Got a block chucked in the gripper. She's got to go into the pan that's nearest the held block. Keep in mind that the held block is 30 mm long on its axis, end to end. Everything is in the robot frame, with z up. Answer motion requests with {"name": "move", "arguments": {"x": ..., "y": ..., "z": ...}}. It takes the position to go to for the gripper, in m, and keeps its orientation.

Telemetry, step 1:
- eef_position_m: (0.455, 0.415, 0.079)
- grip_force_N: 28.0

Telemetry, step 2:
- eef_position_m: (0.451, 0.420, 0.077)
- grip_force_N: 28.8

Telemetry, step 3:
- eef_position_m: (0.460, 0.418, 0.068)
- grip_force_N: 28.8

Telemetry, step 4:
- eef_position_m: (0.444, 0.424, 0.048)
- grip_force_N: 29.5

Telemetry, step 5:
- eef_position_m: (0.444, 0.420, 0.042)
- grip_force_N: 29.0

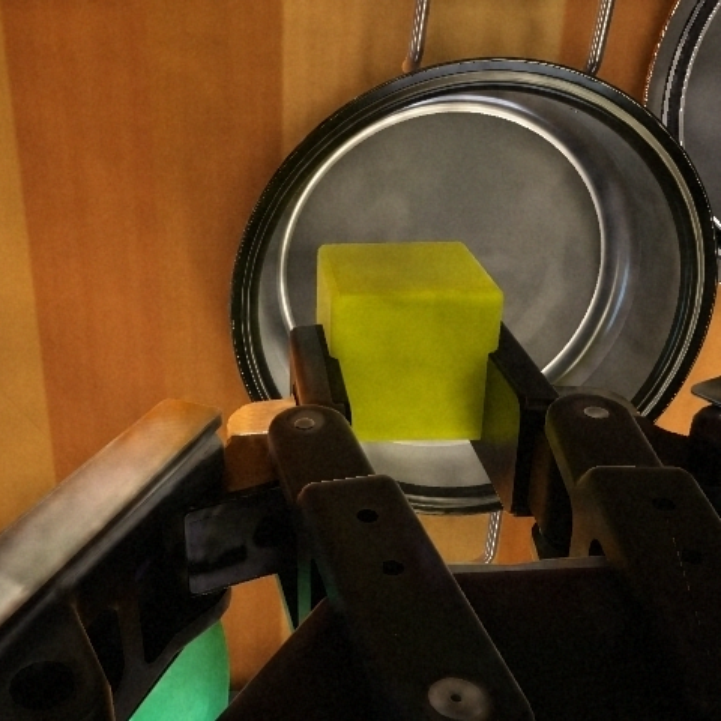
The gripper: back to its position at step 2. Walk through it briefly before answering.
Now at (0.444, 0.420, 0.042)
Move by (0.007, 0.000, 0.035)
x: 0.444 + 0.007 = 0.451
y: 0.420 + 0.000 = 0.420
z: 0.042 + 0.035 = 0.077
Answer: {"name": "move", "arguments": {"x": 0.451, "y": 0.420, "z": 0.077}}

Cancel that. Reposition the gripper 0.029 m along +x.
{"name": "move", "arguments": {"x": 0.473, "y": 0.420, "z": 0.042}}
